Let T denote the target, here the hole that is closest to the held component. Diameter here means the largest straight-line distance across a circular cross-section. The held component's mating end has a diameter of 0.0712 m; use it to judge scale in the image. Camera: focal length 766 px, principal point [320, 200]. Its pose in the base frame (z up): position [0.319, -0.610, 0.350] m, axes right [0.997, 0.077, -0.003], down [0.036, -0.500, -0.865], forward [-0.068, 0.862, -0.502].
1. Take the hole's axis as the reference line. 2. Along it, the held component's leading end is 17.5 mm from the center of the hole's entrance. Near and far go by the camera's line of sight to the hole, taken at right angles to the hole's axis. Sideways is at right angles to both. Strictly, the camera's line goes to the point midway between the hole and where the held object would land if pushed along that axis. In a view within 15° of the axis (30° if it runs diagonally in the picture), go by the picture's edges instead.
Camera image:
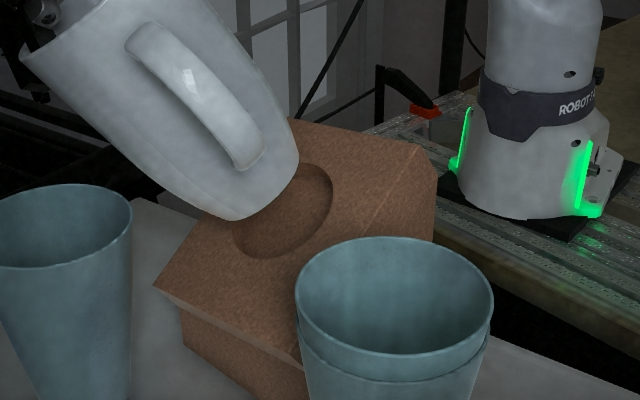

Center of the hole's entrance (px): [281, 209]
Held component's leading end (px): [259, 183]
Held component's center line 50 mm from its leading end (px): [207, 126]
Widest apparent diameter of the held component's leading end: 101 px
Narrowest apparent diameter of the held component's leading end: 44 px
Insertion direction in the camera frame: [0.46, 0.57, 0.68]
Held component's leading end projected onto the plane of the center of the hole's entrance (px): [273, 200]
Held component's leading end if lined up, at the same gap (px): [266, 192]
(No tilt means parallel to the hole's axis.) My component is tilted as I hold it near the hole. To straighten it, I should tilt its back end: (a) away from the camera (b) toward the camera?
b
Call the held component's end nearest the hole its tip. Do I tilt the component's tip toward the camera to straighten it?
No.
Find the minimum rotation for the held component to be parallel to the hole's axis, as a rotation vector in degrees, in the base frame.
[9, 6, 7]
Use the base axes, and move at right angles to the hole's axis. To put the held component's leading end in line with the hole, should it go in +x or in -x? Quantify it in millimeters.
+x, 5.7 mm
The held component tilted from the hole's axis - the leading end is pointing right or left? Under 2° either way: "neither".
neither
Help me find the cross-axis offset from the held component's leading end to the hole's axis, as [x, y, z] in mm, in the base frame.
[5.7, -9.4, -0.8]
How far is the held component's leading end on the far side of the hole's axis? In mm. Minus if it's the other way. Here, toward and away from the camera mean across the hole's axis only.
+11.0
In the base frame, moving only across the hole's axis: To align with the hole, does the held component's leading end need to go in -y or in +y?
-y
